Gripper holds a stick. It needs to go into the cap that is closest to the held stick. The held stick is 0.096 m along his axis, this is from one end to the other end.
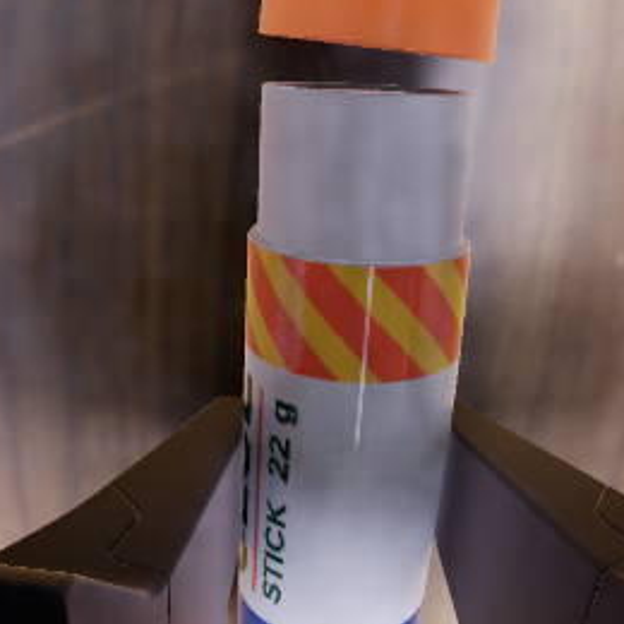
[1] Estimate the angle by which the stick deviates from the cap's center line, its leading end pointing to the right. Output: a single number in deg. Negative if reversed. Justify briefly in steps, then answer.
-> Leading end at (367, 87)
50 mm back along its center line: (342, 470)
If it were straight, that would be at (311, 467)
The difference has a component of 30.9 px to the right
At about 7.48 px/mm, that's 30.9 / 7.48 = 4.1 mm
Its tail end leans asin(4.1 / 50) = 5° that way, so its leading end points to the left
=> -5

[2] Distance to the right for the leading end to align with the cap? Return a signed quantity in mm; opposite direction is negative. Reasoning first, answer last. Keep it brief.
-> Leading end at (367, 87), cap at (375, 46)
Gap along the axis ≈ 4.8 mm
Pushed straight in, it lands at (372, 46)
Its miss has a component of 3.6 px to the left
Scale that way ≈ 8.6 px/mm
Offset = 3.6 / 8.6 = 0.4 mm
=> 0.4

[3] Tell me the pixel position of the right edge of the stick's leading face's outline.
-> (471, 93)

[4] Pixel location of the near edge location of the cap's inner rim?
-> (376, 45)

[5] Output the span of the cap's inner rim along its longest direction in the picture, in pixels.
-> 220

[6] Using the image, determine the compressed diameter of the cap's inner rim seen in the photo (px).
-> 4

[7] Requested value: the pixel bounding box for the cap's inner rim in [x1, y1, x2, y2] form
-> [266, 33, 484, 61]

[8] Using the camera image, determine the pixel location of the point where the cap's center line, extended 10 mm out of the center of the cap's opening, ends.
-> (365, 131)

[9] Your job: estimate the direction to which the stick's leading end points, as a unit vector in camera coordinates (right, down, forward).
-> [0.03, -0.98, -0.19]

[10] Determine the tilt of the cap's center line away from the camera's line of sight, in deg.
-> 89
